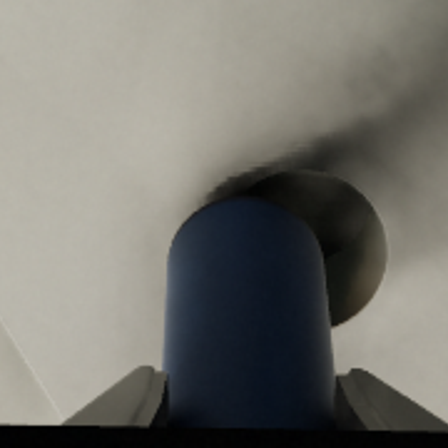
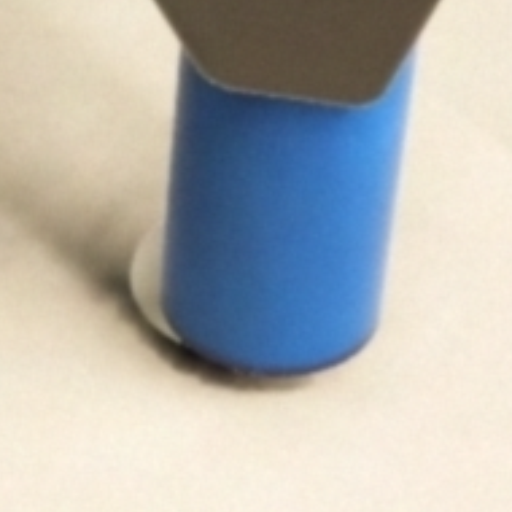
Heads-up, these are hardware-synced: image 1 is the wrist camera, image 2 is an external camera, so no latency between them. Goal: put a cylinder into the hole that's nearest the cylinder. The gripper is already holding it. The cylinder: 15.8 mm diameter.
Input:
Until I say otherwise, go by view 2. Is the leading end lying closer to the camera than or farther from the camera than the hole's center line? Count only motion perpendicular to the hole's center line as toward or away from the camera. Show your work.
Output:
View 2: leading end at (269, 305), hole at (250, 275)
View 1: leading end at (245, 265), hole at (302, 252)
Let g be the gap along the axis, d the offset away from view 2's camera, and s the offset to the right in view 2
s ≈ 1.4 mm
In view 2 it looks -2.1 mm out along the axis: 0.74 g + 0.67 d = -2.1
In view 1 it looks -5.9 mm across the axis (right is positive): 0.95 d - 0.31 s = -5.9
Solving: g = 2.4 mm, d = -5.8 mm
Final answer: closer
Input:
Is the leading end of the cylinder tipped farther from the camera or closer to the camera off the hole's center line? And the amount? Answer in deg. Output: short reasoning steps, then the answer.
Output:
If it were straight, the cylinder would be seen about 47° from end-on
It's seen about 48° from end-on
Its rear end leans 48 - 47 = 1° farther from the camera, so its leading end points closer to the camera
Final answer: closer, 1°
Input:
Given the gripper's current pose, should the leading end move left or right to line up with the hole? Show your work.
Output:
Leading end at (269, 305), hole at (250, 275)
Gap along the axis ≈ 2.4 mm
Pushed straight in, it lands at (268, 329)
Its miss has a component of 19.8 px right
Scale that way ≈ 13.87 px/mm
Offset = 19.8 / 13.87 = 1.4 mm
Final answer: left
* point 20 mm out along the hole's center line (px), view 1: (314, 361)
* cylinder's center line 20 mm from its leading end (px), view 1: (248, 392)
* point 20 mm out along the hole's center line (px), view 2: (253, 62)
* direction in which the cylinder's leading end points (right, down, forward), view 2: [-0.02, 0.75, 0.66]
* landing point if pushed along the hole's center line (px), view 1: (244, 253)
